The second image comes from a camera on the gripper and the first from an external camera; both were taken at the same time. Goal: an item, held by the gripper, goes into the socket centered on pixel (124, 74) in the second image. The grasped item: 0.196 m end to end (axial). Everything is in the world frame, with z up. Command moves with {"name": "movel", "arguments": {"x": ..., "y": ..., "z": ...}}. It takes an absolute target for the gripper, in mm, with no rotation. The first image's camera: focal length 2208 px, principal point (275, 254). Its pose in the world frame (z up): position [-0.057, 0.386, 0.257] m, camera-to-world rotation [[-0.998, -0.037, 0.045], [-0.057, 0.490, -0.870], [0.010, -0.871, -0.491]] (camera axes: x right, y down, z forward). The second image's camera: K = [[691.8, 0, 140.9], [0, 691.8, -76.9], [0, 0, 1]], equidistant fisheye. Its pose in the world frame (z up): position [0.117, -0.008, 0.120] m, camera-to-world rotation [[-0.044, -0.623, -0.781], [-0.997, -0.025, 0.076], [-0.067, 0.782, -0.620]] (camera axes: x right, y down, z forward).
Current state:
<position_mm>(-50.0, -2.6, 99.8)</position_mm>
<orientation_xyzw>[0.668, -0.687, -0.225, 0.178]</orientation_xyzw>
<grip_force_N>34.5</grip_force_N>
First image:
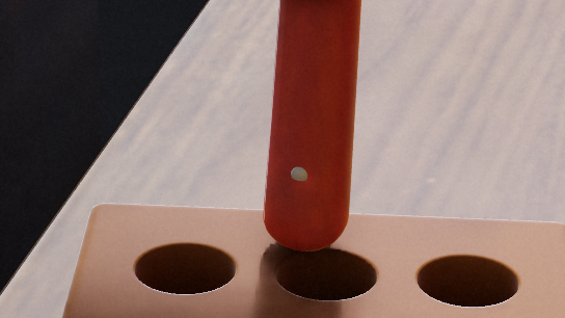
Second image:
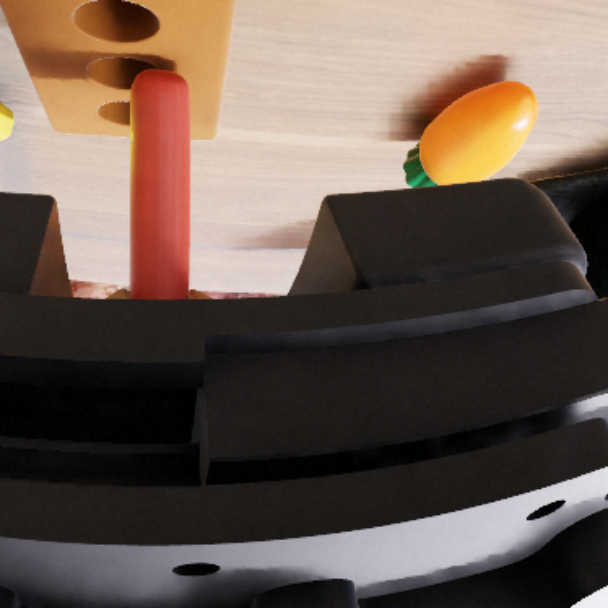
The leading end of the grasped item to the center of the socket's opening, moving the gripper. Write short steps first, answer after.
Now at (-50.0, -2.6, 99.8)
Move by (-4.8, 9.7, -1.7)
x: -50.0 - 4.8 = -54.8
y: -2.6 + 9.7 = 7.1
z: 99.8 - 1.7 = 98.1
Final answer: {"name": "movel", "arguments": {"x": -54.8, "y": 7.1, "z": 98.1}}

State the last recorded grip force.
34.5 N
